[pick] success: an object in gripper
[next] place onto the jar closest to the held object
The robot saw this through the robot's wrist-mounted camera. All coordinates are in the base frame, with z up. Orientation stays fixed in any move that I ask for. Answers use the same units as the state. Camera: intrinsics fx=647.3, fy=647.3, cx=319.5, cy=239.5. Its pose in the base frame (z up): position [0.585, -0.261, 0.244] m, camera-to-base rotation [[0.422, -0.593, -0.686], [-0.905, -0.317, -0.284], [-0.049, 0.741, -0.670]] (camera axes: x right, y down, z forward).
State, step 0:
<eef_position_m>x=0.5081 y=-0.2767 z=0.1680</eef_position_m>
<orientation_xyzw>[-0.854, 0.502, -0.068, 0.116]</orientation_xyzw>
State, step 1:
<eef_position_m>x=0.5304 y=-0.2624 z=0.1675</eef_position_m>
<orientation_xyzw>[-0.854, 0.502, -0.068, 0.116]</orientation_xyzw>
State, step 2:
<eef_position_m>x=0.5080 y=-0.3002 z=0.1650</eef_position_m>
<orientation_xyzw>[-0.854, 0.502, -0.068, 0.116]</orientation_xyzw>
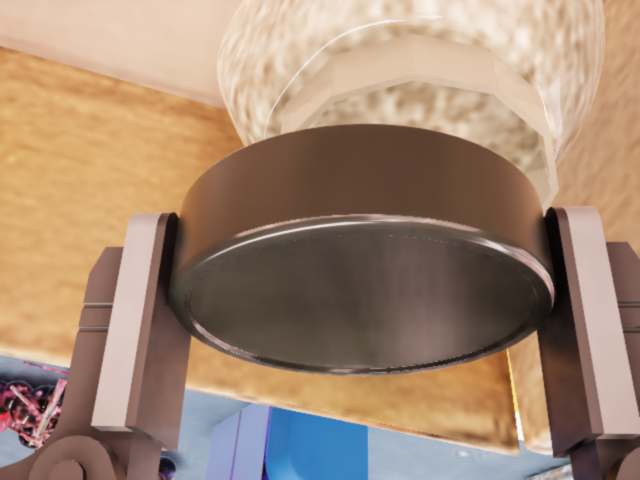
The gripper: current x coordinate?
0.5080 m

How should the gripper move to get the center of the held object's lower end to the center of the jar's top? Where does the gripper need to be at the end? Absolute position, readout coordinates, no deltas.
x=0.5086 y=-0.3121 z=0.1490

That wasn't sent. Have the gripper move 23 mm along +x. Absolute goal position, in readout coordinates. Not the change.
x=0.5310 y=-0.3002 z=0.1650

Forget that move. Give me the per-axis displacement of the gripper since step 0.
x=-0.0001 y=-0.0235 z=-0.0030
